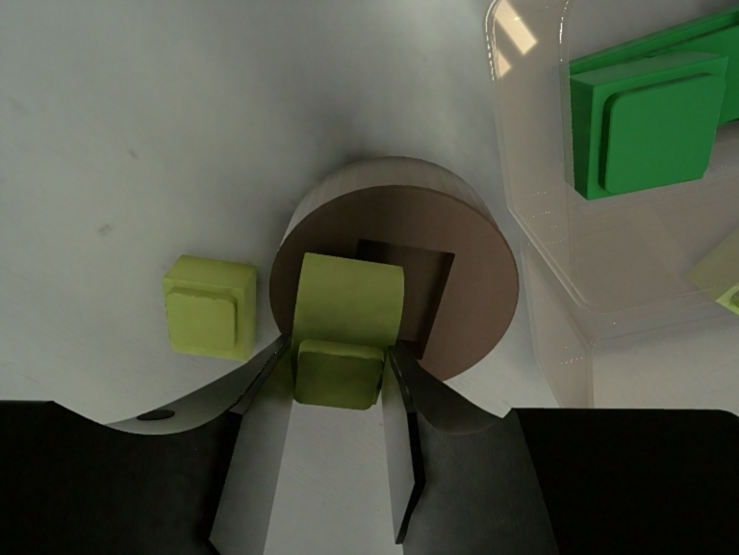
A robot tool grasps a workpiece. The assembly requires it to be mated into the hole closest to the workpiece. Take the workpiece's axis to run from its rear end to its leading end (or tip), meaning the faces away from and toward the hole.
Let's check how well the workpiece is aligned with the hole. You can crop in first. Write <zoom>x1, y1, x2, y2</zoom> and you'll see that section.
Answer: <zoom>230, 60, 580, 410</zoom>
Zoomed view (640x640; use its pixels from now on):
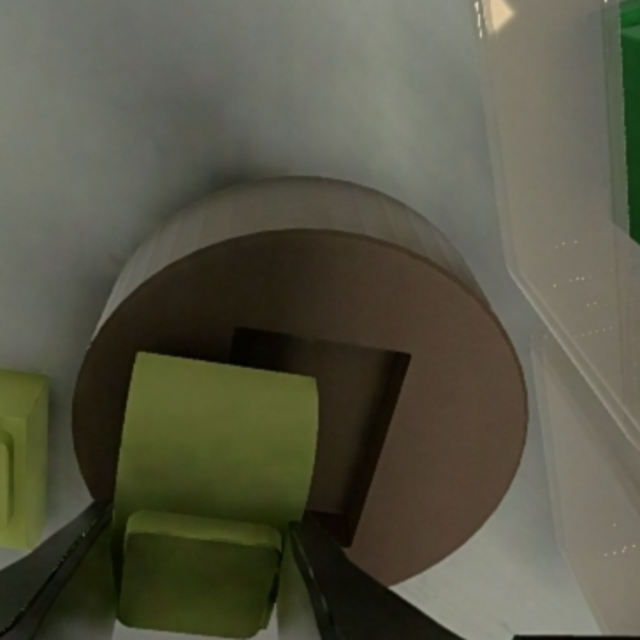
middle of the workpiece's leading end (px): [208, 464]
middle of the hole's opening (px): [298, 447]
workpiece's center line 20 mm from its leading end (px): [203, 541]
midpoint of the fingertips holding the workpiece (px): [199, 490]
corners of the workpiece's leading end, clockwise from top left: [137, 350], [316, 377], [265, 556], [117, 538]
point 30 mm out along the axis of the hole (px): [303, 556]
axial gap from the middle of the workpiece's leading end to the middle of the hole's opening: 3.7 mm
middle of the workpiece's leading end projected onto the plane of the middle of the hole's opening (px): [209, 453]
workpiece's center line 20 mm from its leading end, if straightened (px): [200, 535]
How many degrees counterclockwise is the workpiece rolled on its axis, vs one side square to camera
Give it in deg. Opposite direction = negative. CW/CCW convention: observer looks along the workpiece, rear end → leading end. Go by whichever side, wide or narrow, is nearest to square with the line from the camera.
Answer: -5.4
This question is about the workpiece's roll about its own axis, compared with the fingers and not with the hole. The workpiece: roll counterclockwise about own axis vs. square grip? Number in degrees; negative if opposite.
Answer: -8.6
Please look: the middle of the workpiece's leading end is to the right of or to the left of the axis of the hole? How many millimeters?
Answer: left, 17.4 mm
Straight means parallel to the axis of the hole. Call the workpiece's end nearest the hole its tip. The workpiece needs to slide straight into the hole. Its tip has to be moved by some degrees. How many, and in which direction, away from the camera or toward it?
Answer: 4.4 degrees, away from the camera.
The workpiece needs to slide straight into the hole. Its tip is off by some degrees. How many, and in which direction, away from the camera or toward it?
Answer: 4.4 degrees, toward the camera.
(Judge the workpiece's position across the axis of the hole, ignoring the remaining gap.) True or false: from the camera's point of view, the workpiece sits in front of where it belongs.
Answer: False
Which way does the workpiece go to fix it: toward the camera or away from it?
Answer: Toward the camera, 1.9 mm.
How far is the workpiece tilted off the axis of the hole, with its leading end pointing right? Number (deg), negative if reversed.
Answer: -1.3
